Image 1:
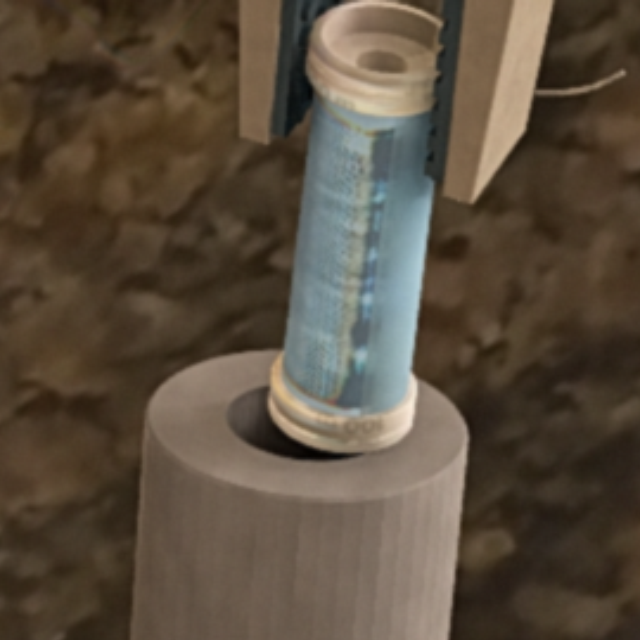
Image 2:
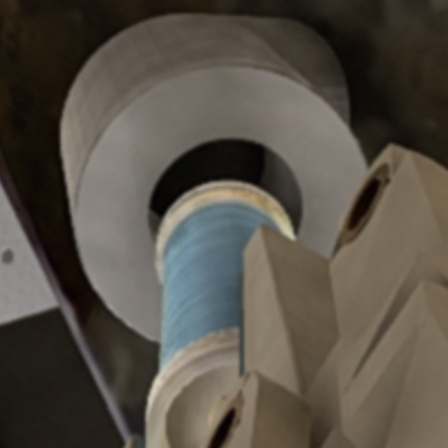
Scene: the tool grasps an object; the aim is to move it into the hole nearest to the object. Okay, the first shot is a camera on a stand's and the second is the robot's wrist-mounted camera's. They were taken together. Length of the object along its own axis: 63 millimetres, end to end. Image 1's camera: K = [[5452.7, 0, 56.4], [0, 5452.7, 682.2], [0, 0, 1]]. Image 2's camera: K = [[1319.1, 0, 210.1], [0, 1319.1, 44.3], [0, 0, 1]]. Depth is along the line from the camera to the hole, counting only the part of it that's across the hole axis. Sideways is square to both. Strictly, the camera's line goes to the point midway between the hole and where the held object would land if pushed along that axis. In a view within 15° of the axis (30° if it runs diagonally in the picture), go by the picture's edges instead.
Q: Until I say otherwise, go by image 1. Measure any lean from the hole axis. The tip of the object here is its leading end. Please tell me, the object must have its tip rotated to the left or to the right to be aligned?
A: To the right.
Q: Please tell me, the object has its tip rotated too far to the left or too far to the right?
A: Too far to the left.
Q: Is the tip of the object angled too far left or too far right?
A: Too far left
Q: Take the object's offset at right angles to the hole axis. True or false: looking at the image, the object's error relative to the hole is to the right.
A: True
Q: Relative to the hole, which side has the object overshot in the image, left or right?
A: Right
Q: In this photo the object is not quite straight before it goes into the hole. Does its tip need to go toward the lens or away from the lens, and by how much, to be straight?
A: Toward the lens, 7.5°
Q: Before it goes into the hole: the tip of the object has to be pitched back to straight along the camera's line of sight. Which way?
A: Toward the lens
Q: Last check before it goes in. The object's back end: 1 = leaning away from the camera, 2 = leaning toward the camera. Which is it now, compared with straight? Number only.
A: 2
